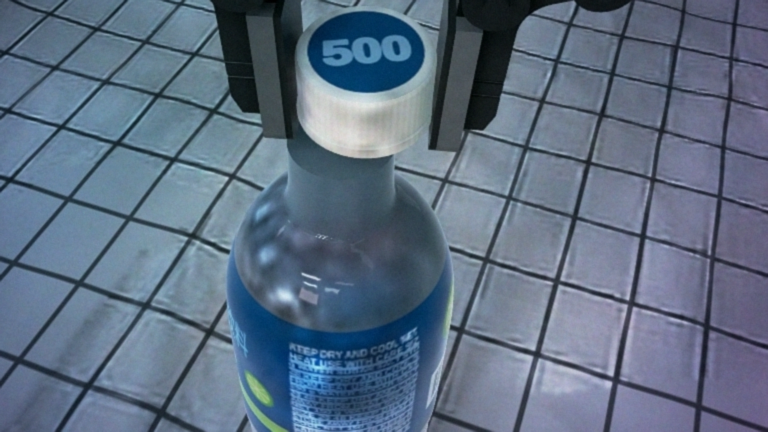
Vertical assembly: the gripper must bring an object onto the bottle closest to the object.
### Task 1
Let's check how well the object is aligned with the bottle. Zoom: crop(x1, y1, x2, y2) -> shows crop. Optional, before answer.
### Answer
crop(250, 0, 500, 250)
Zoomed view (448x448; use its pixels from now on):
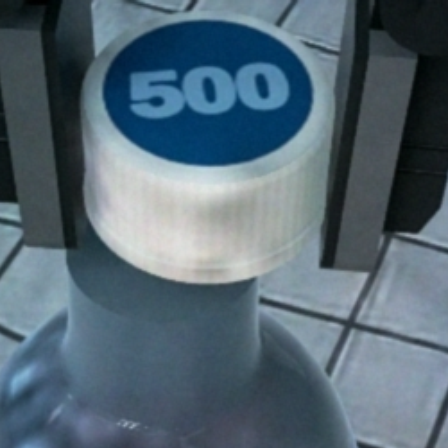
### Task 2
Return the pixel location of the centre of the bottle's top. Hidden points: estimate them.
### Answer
(163, 252)
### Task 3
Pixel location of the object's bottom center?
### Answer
(206, 190)
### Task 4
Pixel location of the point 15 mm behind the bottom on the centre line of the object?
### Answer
(208, 103)
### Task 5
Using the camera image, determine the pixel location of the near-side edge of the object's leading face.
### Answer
(205, 285)
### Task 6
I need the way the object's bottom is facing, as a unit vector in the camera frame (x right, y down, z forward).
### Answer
[-0.03, 0.57, 0.82]
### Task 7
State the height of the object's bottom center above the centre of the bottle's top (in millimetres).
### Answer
6.3 mm
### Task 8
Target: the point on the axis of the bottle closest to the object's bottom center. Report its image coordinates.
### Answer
(163, 215)
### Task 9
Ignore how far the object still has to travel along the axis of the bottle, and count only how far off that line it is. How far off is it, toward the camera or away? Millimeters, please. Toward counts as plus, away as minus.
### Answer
-5.1 mm
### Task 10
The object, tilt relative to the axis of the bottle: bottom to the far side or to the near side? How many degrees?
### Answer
far side, 7°
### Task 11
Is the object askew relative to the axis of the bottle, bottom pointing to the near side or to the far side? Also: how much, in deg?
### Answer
far side, 7°
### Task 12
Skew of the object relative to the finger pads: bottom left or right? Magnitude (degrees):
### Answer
0°
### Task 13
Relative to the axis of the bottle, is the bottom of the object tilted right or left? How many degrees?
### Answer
right, 1°
